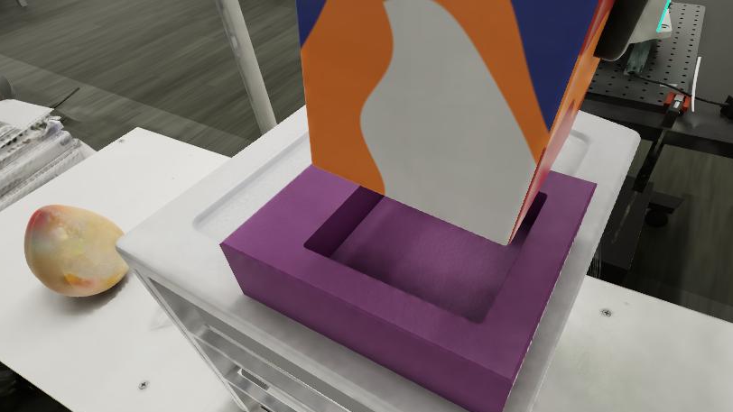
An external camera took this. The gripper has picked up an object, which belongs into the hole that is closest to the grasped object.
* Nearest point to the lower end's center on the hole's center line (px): (433, 150)

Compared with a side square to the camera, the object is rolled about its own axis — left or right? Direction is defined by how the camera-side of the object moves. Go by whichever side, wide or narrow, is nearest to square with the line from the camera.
Left
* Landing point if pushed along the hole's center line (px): (443, 219)
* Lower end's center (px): (448, 151)

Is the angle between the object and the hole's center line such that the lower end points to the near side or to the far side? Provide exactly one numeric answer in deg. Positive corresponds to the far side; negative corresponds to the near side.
-1
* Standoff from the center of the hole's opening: 0.0274 m
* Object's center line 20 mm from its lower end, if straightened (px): (452, 85)
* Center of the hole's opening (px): (430, 219)

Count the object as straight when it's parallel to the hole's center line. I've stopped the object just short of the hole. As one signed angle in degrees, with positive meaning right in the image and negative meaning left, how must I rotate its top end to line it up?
-5°

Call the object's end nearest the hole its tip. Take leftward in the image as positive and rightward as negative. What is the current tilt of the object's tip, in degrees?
5°

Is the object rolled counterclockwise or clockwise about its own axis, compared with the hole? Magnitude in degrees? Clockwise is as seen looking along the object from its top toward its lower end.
1 degree counterclockwise

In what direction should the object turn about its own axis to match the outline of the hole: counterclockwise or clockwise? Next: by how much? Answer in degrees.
1 degree clockwise
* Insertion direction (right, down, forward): [0.03, 0.66, 0.75]
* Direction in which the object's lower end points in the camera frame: [-0.06, 0.66, 0.75]
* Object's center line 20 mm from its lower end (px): (460, 85)
